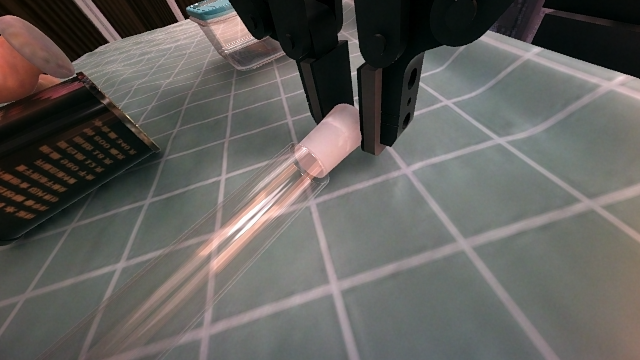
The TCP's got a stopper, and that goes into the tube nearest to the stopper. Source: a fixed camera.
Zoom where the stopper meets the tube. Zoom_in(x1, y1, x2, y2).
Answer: zoom_in(260, 120, 360, 220)
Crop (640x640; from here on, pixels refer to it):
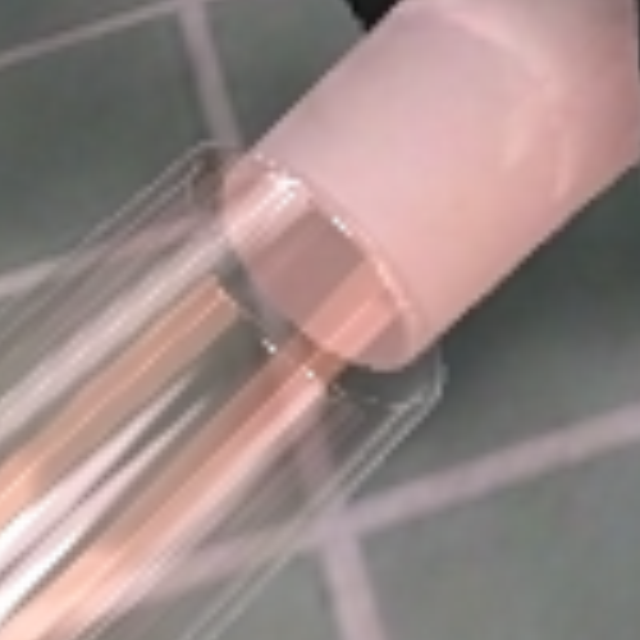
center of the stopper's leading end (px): (310, 276)
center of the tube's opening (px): (309, 283)
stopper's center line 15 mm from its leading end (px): (461, 133)
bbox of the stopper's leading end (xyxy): [214, 169, 412, 375]
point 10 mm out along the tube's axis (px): (419, 179)
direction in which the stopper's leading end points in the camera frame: [-0.64, 0.66, -0.40]
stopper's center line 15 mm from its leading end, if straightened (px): (462, 133)
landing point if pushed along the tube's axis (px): (285, 301)

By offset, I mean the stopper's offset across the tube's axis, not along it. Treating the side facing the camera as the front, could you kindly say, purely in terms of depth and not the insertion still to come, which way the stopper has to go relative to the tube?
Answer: Toward the front

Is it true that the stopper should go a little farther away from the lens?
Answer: No
